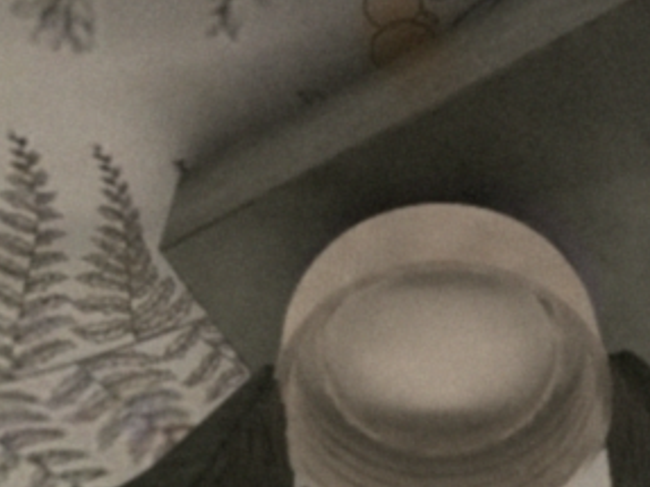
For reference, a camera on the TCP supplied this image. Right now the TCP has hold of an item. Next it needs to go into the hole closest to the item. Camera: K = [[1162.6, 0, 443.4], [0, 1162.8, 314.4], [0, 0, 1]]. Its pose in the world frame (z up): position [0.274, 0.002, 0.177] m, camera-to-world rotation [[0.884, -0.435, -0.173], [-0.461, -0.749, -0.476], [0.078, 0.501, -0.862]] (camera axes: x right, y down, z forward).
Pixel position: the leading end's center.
(439, 336)
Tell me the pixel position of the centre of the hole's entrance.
(447, 320)
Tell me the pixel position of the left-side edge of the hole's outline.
(312, 341)
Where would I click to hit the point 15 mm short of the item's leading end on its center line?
(442, 403)
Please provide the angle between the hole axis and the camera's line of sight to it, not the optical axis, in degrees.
31°
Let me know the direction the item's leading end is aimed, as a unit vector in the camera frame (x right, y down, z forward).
[-0.02, -0.52, 0.86]
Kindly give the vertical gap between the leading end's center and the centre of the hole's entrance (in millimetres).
21.0 mm
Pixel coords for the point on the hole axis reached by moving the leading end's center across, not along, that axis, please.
(459, 399)
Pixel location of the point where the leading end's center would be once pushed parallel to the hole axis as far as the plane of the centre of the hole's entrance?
(429, 262)
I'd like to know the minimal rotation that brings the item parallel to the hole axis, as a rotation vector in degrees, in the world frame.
[1, 3, 0]
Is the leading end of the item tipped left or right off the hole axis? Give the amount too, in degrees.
right, 3°
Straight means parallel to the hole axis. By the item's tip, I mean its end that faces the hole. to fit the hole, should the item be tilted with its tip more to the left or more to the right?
left
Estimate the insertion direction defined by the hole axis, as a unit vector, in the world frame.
[0.00, 0.00, -1.00]
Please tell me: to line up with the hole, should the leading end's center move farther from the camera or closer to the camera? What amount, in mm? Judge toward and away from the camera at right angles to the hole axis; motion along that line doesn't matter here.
farther, 10.2 mm
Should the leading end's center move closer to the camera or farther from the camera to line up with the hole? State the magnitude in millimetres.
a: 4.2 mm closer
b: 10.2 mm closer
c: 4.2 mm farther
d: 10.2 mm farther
d
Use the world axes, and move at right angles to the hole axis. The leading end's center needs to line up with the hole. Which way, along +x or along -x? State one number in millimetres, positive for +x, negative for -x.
-2.2
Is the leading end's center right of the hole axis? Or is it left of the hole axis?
left
